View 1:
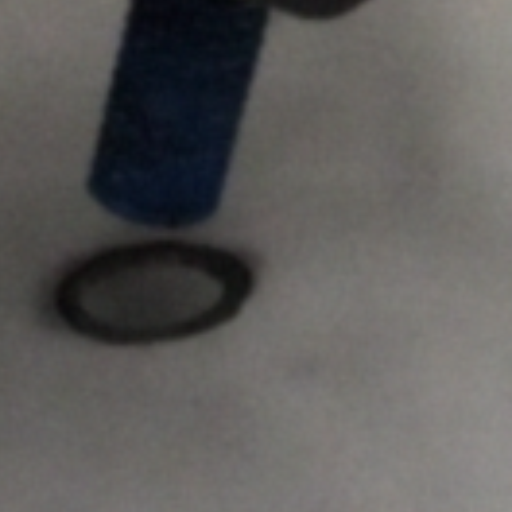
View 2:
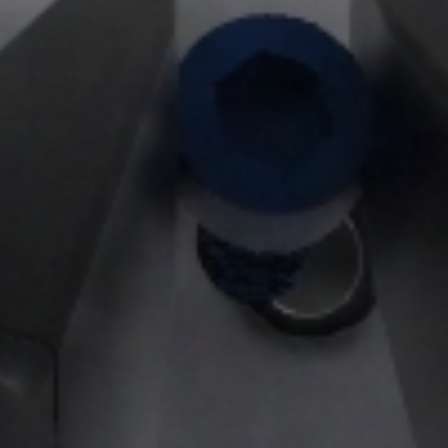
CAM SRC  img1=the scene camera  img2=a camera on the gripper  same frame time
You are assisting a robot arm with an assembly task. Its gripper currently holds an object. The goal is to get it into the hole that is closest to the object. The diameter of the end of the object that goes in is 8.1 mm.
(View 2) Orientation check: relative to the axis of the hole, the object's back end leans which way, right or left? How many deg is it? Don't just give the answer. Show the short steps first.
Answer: Leading end at (250, 248)
20 mm back along its center line: (265, 154)
If it were straight, that would be at (246, 248)
The difference has a component of 21.7 px right
At about 15.74 px/mm, that's 21.7 / 15.74 = 1.4 mm
Its back end leans asin(1.4 / 20) = 4° that way, so its leading end points left
Answer: 4° right
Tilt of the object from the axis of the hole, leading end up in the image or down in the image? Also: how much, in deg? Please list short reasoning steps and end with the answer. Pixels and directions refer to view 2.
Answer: Leading end at (250, 248)
20 mm back along its center line: (265, 154)
If it were straight, that would be at (246, 248)
The difference has a component of 94.5 px up in the image
At about 16.56 px/mm, that's 94.5 / 16.56 = 5.7 mm
Its back end leans asin(5.7 / 20) = 17° that way, so its leading end points down in the image
Answer: 17° down
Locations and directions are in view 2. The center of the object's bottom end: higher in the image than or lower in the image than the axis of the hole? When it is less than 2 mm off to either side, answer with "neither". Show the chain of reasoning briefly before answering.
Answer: Leading end at (250, 248), hole at (306, 255)
Gap along the axis ≈ 4.4 mm
Pushed straight in, it lands at (251, 248)
Its miss has a component of 7.8 px up in the image
Scale that way ≈ 13.92 px/mm
Offset = 7.8 / 13.92 = 0.6 mm
Answer: neither
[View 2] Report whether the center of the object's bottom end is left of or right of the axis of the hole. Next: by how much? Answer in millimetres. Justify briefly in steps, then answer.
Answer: Leading end at (250, 248), hole at (306, 255)
Gap along the axis ≈ 4.4 mm
Pushed straight in, it lands at (251, 248)
Its miss has a component of 54.0 px left
Scale that way ≈ 13.11 px/mm
Offset = 54.0 / 13.11 = 4.1 mm
Answer: 4.1 mm left
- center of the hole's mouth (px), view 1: (151, 290)
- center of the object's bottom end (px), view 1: (153, 193)
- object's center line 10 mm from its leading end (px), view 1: (188, 53)
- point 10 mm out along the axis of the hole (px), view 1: (137, 144)
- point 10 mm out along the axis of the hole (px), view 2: (308, 256)
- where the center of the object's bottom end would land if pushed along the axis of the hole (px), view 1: (159, 255)
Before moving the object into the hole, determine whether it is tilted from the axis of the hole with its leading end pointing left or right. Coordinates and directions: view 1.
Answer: left
